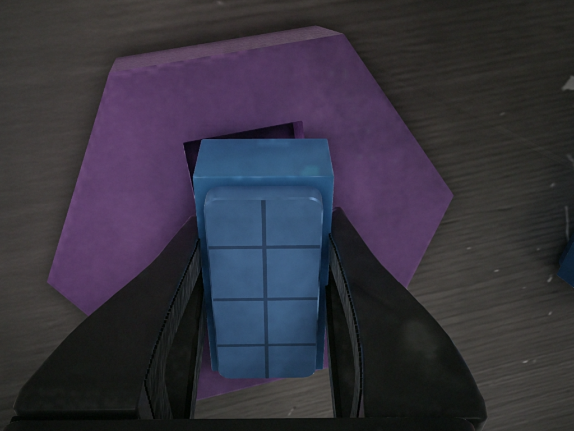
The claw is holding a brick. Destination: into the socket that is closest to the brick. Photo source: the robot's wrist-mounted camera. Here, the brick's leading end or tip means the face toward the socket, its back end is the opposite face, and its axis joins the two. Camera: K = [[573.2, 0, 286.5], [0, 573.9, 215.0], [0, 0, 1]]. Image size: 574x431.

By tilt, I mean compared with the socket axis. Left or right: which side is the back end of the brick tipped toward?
Left

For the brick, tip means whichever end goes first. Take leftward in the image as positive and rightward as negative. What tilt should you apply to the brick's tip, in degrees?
14°

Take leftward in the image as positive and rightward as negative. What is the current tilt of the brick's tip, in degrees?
-14°

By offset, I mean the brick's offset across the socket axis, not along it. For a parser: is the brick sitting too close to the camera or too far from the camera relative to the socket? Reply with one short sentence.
It is too close to the camera.

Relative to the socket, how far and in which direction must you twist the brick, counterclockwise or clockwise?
Twist it 7° counterclockwise.

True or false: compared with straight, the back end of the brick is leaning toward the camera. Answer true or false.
false
